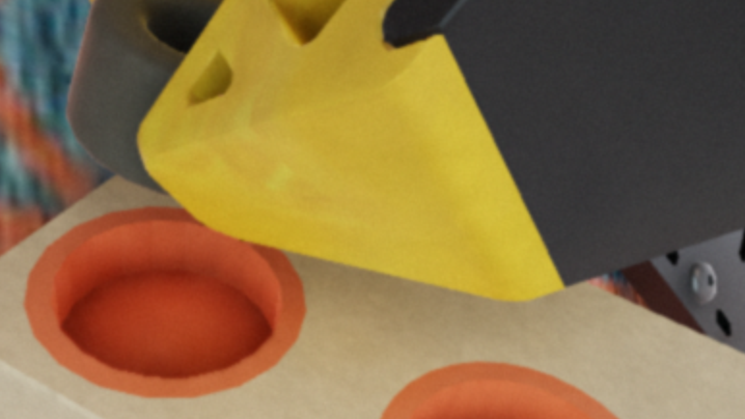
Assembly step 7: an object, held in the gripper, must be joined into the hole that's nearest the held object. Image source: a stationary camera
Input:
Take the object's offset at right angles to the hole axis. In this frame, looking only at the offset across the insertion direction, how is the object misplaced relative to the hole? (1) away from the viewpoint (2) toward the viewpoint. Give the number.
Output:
1
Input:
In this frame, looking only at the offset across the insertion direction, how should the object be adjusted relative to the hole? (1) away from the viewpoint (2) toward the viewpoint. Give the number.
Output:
2
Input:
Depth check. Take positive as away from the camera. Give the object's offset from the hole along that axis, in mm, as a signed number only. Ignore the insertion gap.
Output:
+14
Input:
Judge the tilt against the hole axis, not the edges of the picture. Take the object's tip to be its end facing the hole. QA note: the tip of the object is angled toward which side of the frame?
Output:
Left
